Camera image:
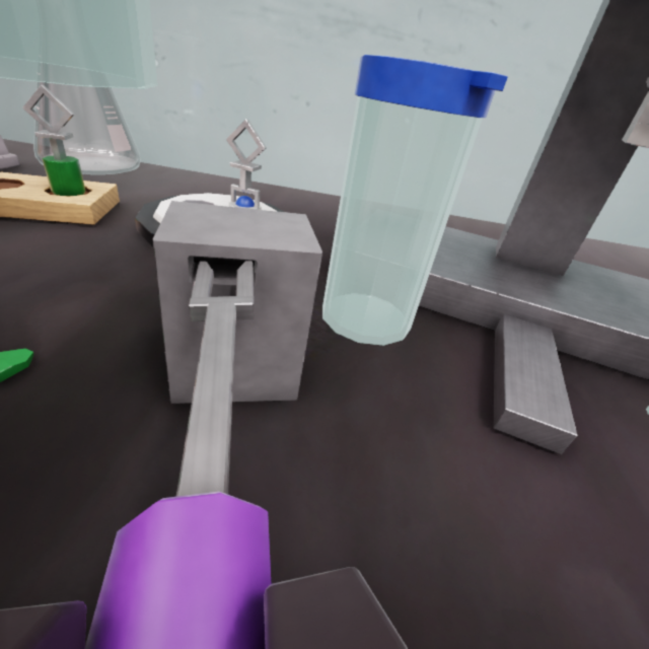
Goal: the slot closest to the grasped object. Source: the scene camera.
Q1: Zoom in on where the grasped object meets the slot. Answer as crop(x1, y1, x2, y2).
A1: crop(110, 210, 300, 400)
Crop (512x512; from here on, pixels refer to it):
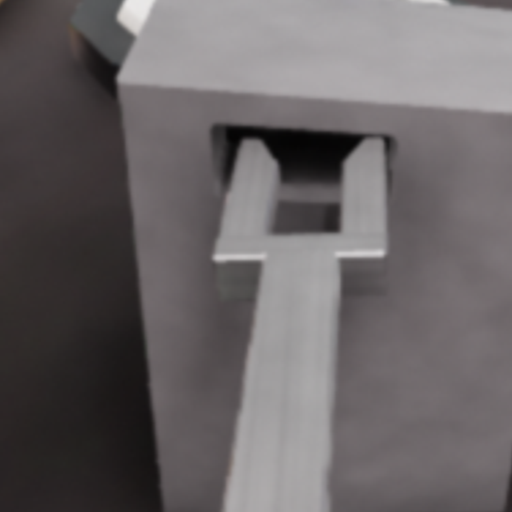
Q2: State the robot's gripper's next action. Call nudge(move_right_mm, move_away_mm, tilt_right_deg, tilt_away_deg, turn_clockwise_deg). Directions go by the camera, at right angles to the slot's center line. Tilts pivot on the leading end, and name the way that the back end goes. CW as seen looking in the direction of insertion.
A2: nudge(-0.8, 1.7, 1, 0, 5)
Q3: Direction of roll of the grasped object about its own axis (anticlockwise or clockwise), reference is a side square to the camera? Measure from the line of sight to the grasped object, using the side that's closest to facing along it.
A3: anticlockwise
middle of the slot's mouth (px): [305, 166]
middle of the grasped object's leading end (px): [314, 155]
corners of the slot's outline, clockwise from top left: [210, 123], [397, 136], [392, 206], [213, 197]
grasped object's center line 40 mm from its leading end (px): [288, 421]
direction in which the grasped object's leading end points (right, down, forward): [-0.17, -0.58, 0.80]
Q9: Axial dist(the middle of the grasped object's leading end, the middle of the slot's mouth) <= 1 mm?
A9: yes
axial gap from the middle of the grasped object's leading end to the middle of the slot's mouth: 0.7 mm
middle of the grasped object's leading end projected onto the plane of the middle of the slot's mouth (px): [314, 152]
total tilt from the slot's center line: 1°
